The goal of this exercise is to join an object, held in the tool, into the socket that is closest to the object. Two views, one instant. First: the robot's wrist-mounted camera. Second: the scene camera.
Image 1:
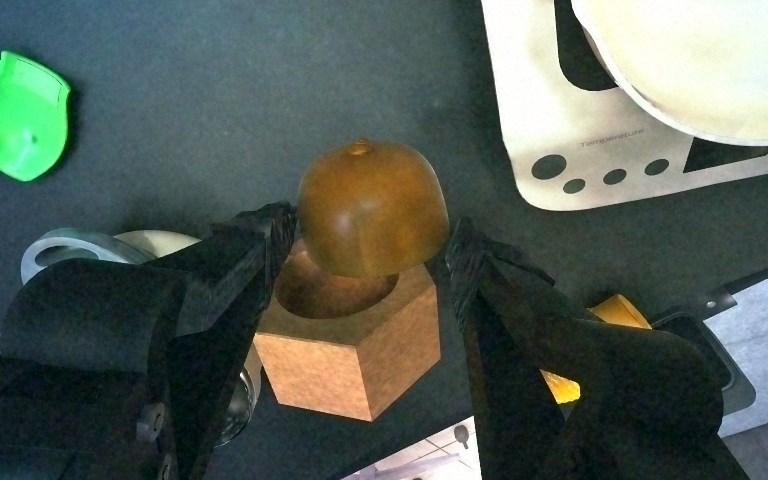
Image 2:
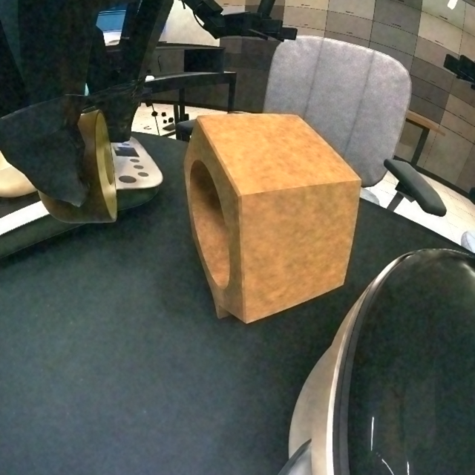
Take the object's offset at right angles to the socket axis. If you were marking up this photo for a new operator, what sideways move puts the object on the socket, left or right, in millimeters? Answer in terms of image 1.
Left, 16.5 mm
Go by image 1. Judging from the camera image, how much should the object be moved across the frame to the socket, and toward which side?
16.5 mm toward the left
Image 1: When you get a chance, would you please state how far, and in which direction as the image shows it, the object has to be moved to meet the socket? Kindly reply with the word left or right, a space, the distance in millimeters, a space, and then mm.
left 16.5 mm
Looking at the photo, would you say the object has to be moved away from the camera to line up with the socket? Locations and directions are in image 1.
Yes
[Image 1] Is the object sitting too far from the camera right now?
No
